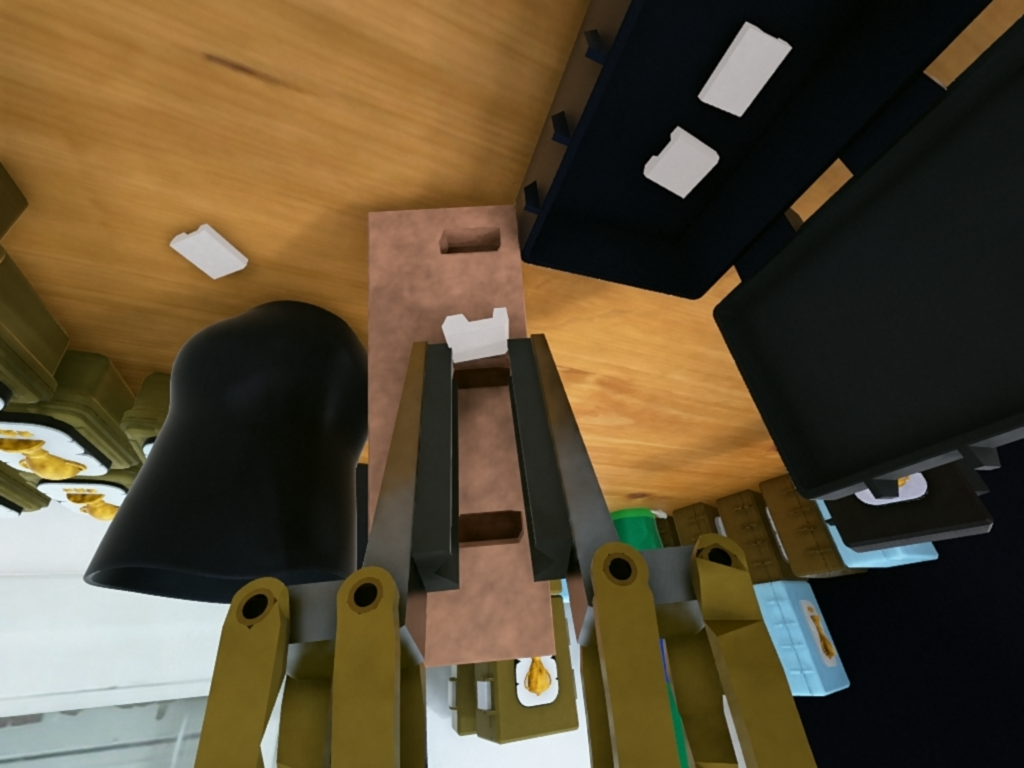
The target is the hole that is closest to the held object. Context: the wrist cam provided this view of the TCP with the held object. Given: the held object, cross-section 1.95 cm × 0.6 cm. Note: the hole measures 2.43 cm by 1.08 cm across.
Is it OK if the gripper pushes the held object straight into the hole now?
Not yet. Swing the held object's rear end 5° toward the camera, pivoting on its leading end. Roll it 7° clockwise, as seen from its rear end. Shift the held object 2.2 mm left and 5.3 mm toward the camera. Then slide it straight in.

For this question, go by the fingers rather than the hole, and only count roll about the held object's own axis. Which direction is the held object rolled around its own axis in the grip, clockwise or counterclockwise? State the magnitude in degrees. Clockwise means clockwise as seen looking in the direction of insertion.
counterclockwise, 6°

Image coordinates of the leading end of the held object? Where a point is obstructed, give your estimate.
[479, 350]

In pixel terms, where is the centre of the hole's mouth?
[477, 373]

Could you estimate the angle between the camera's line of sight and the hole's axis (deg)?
15°

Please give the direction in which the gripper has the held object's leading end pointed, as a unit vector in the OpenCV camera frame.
[-0.01, 0.31, 0.95]

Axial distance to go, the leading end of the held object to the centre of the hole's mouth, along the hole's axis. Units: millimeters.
Hard to tell from nearly end-on: probably 2 to 19 mm. A look from the side would settle it.

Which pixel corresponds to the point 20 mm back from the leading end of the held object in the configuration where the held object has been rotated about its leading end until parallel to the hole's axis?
[476, 329]
